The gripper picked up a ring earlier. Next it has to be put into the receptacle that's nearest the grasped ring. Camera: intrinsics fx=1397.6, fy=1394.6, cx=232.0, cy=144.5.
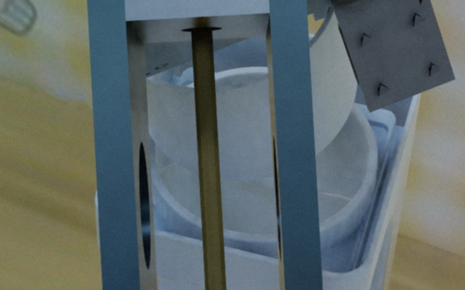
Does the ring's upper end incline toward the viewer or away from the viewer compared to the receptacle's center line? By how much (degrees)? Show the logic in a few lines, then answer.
Bottom at (247, 84)
20 mm back along its center line: (238, 55)
If it were straight, that would be at (249, 46)
The difference has a component of 7.9 px toward the viewer
At about 1.94 px/mm, that's 7.9 / 1.94 = 4.1 mm
Its upper end leans asin(4.1 / 20) = 12° that way, so its bottom points away from the viewer
Answer: Toward, 12°

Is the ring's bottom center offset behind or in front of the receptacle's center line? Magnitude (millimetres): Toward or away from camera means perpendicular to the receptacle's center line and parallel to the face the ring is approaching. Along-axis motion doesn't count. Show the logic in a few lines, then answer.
Bottom at (247, 84), receptacle at (265, 133)
Gap along the axis ≈ 13.3 mm
Pushed straight in, it lands at (246, 108)
Its miss has a component of 24.2 px away from the viewer
Scale that way ≈ 1.95 px/mm
Offset = 24.2 / 1.95 = 12.4 mm
Answer: Behind, 12.4 mm

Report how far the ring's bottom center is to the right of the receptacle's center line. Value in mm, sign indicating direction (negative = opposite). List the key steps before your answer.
Bottom at (247, 84), receptacle at (265, 133)
Gap along the axis ≈ 13.3 mm
Pushed straight in, it lands at (246, 108)
Its miss has a component of 20.0 px to the left
Scale that way ≈ 2.63 px/mm
Offset = 20.0 / 2.63 = 7.6 mm
Answer: -7.6

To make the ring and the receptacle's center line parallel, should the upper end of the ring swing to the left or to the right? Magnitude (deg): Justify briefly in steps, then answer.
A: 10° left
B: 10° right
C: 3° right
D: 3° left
Bottom at (247, 84)
20 mm back along its center line: (238, 55)
If it were straight, that would be at (249, 46)
The difference has a component of 9.7 px to the left
At about 2.74 px/mm, that's 9.7 / 2.74 = 3.5 mm
Its upper end leans asin(3.5 / 20) = 10° that way, so its bottom points to the right
Answer: B

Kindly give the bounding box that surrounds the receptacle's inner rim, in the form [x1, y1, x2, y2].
[90, 9, 423, 279]

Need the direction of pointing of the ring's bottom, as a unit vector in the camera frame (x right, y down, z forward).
[0.17, 0.49, 0.86]

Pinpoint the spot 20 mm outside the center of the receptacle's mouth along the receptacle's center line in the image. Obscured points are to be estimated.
(267, 97)
